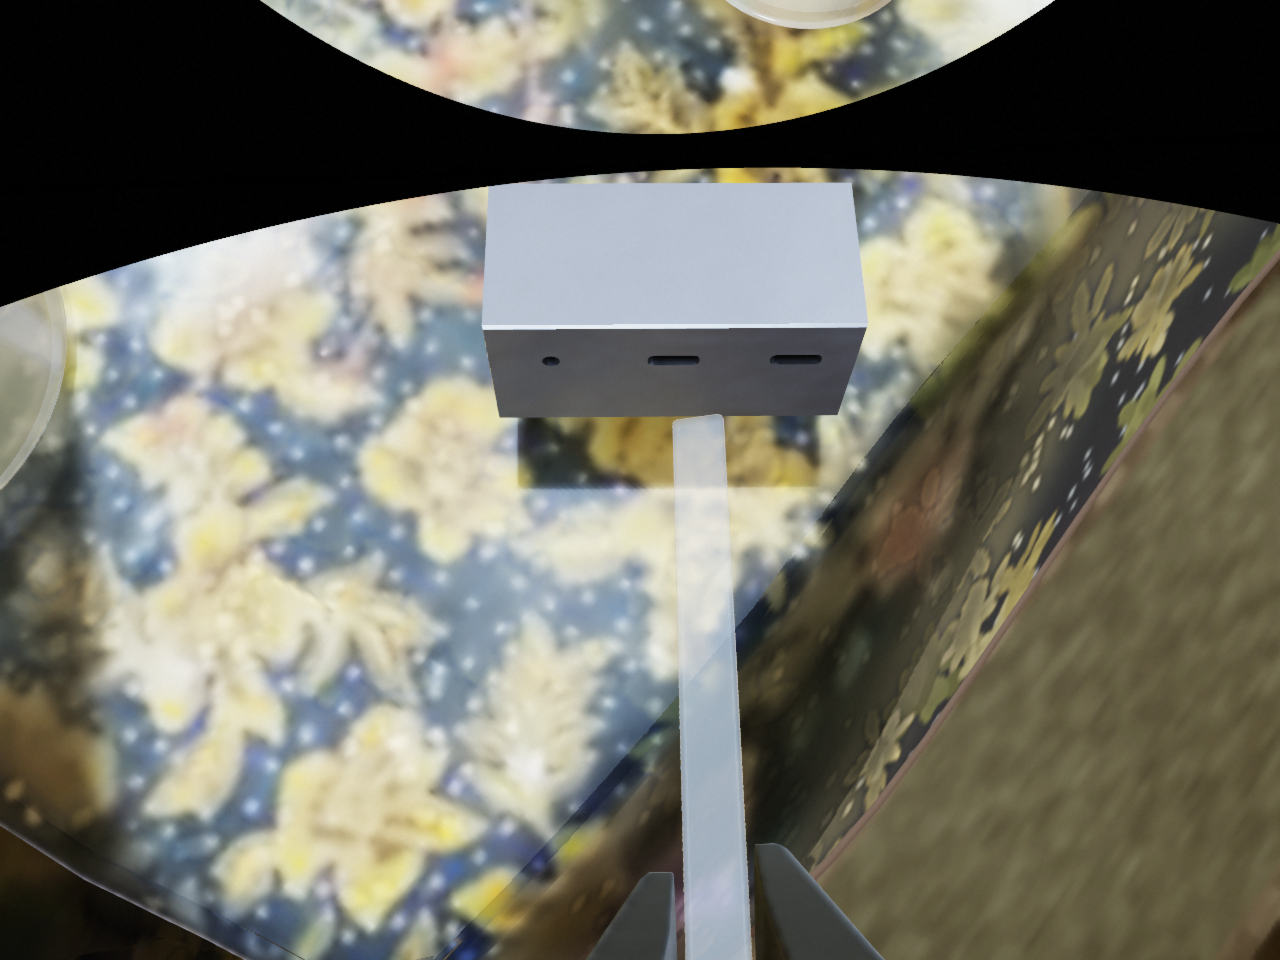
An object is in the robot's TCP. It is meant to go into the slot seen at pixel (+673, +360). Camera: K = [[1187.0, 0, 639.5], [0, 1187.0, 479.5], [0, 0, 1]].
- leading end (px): [697, 418]
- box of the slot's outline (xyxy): [647, 355, 699, 365]
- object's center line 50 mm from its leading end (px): [712, 781]
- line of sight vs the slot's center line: 58.4 degrees
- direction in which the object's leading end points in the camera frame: [-0.01, -0.85, 0.53]
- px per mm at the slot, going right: 6.8
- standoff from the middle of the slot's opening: 14.3 mm
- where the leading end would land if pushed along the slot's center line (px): [694, 329]
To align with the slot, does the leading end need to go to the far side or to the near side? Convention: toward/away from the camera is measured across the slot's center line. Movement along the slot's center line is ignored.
far side
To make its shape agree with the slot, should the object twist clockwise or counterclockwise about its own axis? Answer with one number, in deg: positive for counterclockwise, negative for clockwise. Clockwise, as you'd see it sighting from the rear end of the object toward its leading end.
-13.8
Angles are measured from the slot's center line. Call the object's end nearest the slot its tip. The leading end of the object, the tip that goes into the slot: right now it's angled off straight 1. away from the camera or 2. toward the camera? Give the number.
1
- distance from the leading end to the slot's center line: 8.6 mm
